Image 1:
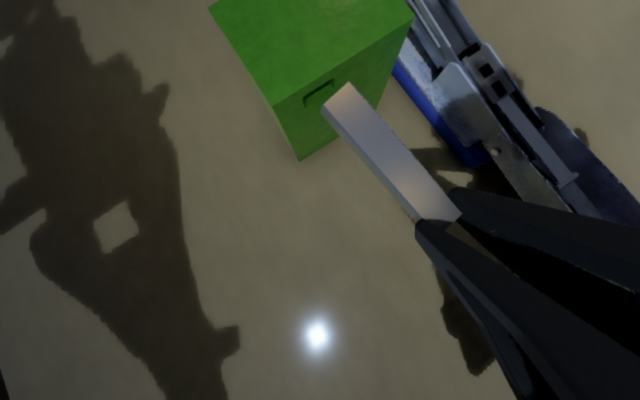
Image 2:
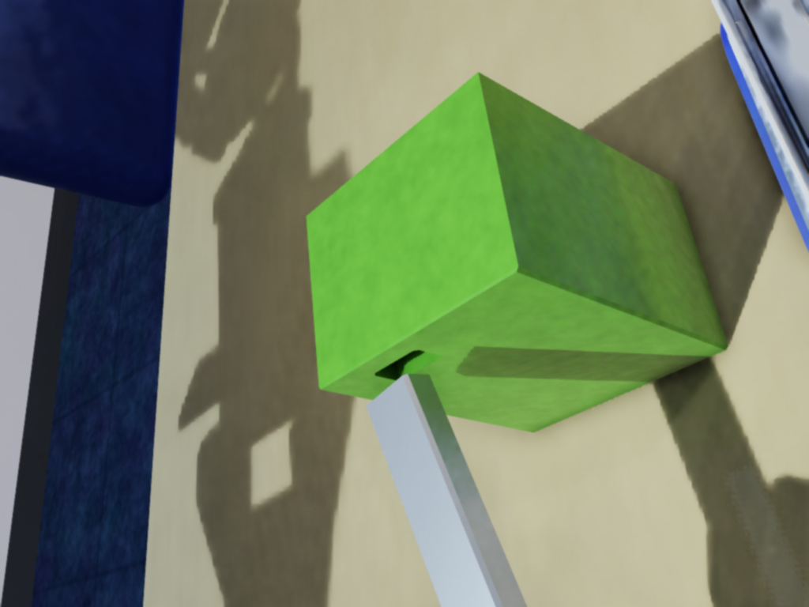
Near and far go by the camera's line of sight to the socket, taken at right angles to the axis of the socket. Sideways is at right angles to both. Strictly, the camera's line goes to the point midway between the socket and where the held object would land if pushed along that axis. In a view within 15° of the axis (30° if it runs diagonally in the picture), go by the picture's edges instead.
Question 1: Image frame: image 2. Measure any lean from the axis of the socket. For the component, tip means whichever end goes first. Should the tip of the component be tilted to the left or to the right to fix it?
The tip should be tilted to the right.

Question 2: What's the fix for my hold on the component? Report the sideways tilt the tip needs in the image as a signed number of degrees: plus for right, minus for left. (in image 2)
14°

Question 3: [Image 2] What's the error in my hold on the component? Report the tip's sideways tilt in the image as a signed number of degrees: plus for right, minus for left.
-14°

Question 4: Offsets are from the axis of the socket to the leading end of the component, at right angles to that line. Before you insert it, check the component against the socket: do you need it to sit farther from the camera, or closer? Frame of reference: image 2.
Farther

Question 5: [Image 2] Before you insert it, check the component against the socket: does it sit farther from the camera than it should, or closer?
Closer

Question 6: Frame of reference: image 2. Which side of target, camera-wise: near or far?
Near.

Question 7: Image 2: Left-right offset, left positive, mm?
2.5 mm

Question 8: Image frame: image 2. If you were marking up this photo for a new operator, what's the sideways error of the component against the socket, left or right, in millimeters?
Left, 2.5 mm

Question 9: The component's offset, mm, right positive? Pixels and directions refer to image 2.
-2.5 mm
